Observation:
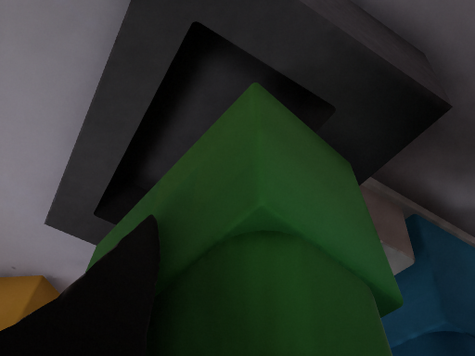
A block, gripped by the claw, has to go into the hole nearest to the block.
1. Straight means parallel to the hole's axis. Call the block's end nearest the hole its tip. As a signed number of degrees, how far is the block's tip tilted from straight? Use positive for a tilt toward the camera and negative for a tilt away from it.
-7.7°
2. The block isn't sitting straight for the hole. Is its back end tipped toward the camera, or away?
Toward
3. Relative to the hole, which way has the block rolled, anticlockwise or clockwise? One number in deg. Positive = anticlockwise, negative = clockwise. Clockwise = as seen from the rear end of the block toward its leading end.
-10.5
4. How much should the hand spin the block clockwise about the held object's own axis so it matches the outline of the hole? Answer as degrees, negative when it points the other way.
-10.5
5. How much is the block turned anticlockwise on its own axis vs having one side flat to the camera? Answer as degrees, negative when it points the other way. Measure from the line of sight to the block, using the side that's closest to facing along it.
-35.1
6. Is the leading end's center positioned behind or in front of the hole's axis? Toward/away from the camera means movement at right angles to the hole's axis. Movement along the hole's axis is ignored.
Behind
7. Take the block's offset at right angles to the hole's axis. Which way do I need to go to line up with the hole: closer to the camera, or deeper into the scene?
Closer to the camera.
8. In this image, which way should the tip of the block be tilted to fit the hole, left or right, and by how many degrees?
Right, 3.8 degrees
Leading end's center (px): (212, 209)
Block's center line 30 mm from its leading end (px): (202, 315)
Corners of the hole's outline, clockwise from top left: (194, 19), (338, 108), (196, 259), (92, 214)
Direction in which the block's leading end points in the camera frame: [0.01, -0.58, 0.81]
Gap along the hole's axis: 6 mm
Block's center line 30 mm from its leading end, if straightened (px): (187, 325)
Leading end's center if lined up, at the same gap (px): (190, 188)
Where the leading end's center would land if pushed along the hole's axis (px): (216, 191)
